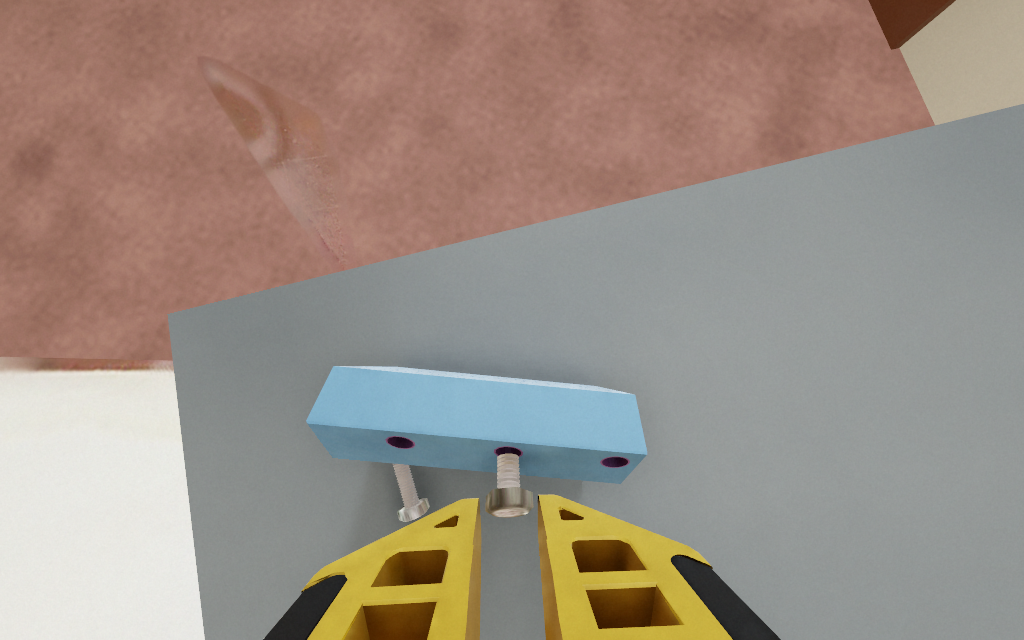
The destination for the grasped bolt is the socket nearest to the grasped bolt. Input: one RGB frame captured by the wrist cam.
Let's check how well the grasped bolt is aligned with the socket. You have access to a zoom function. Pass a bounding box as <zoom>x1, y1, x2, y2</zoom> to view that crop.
<zoom>450, 420, 550, 520</zoom>
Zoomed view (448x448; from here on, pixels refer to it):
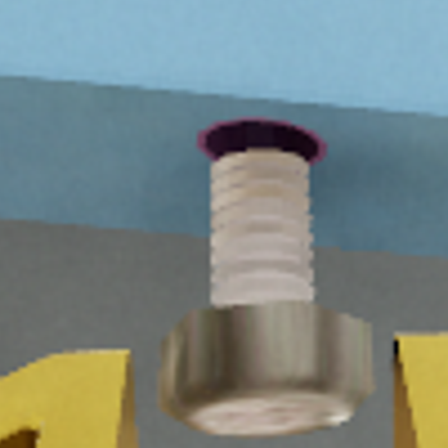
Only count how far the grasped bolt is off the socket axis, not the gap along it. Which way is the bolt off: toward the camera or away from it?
Away from the camera, 2.5 mm.
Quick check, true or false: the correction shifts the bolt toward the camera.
True
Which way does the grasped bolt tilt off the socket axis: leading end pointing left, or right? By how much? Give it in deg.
5 deg left
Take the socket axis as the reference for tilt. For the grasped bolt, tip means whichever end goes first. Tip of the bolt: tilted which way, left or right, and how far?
5° to the left
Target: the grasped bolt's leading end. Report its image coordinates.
(259,170)
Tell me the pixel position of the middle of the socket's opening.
(261,145)
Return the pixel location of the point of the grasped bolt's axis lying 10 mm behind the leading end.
(264,353)
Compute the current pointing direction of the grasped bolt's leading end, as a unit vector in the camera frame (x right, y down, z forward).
[-0.03, -0.73, 0.68]
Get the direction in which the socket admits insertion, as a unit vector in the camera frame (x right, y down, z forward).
[0.06, -0.72, 0.69]
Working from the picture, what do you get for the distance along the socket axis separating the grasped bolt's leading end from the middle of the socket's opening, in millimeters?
0.4
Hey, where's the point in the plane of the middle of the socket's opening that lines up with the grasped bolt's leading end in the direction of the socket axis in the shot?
(259,162)
